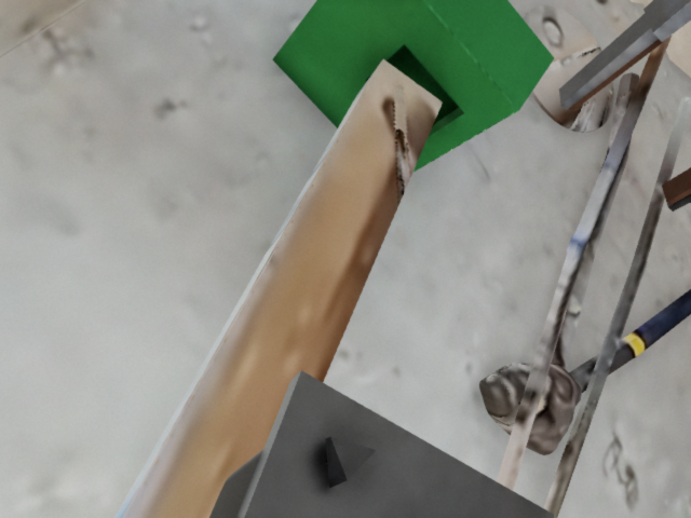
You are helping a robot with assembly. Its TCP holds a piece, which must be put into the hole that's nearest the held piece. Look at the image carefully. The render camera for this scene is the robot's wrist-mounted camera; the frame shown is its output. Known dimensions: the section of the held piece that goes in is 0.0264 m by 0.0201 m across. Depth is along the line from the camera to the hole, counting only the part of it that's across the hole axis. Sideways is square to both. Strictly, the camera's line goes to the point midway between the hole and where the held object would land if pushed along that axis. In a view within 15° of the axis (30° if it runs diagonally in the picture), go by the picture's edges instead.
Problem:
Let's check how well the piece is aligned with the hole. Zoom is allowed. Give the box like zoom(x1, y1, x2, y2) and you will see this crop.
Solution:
zoom(210, 10, 510, 310)
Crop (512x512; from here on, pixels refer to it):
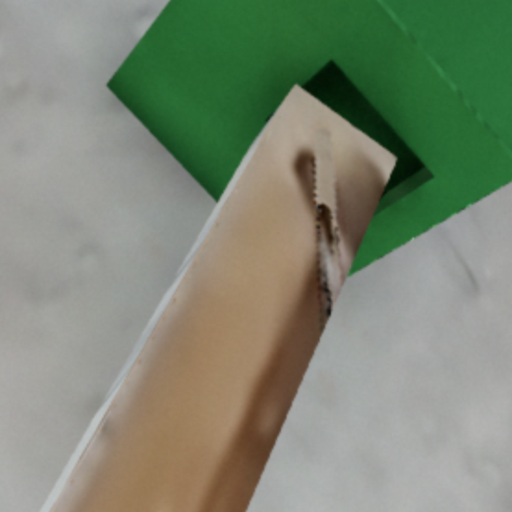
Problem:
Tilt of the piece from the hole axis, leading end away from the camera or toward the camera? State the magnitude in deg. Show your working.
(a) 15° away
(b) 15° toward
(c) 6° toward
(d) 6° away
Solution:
If it were straight, the piece would be seen about 46° from end-on
It's seen about 40° from end-on
Its tail end leans 46 - 40 = 6° toward the camera, so its leading end points away from the camera
Answer: d
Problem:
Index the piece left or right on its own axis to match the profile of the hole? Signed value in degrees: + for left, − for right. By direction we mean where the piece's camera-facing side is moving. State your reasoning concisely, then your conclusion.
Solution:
Across its leading end, its midline runs from (273, 113) to (371, 186)
Matched to the hole, that would run from (278, 108) to (366, 190)
So it's rolled about 8° left
Answer: -8
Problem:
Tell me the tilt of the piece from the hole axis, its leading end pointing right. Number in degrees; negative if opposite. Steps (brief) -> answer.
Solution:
Leading end at (323, 150)
50 mm back along its center line: (235, 305)
If it were straight, that would be at (194, 297)
The difference has a component of 35.6 px right
At about 5.35 px/mm, that's 35.6 / 5.35 = 6.7 mm
Its tail end leans asin(6.7 / 50) = 8° that way, so its leading end points left
Answer: -8
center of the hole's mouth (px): (347, 147)
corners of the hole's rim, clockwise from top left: (265, 120), (331, 58), (434, 176), (360, 224)
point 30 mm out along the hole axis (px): (276, 230)
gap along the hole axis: 5.5 mm
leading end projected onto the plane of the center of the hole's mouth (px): (335, 136)
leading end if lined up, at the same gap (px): (335, 161)
